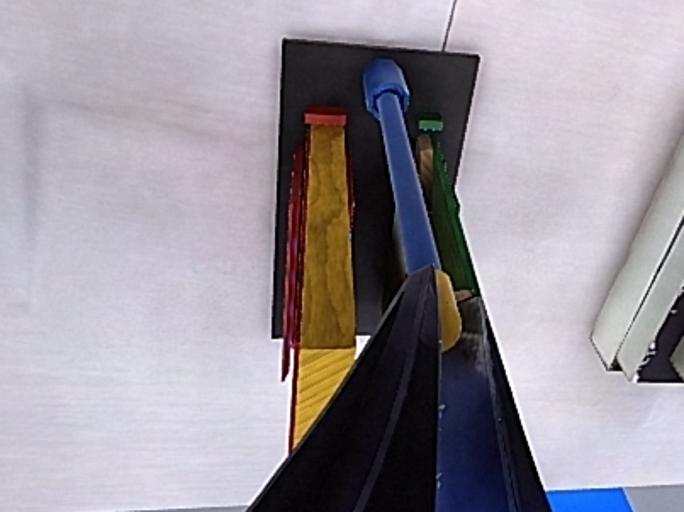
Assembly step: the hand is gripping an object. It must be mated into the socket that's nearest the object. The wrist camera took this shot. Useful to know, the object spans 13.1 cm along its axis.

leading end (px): (387, 99)
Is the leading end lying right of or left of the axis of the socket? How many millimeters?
left, 0.2 mm
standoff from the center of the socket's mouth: 0.3 mm
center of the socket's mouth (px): (388, 102)
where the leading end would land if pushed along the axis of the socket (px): (387, 98)
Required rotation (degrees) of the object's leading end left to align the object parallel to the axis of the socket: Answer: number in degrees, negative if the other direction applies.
0
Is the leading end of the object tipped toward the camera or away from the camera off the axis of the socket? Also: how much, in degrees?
toward, 1 degree
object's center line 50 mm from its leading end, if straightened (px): (400, 157)
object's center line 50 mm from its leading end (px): (400, 159)
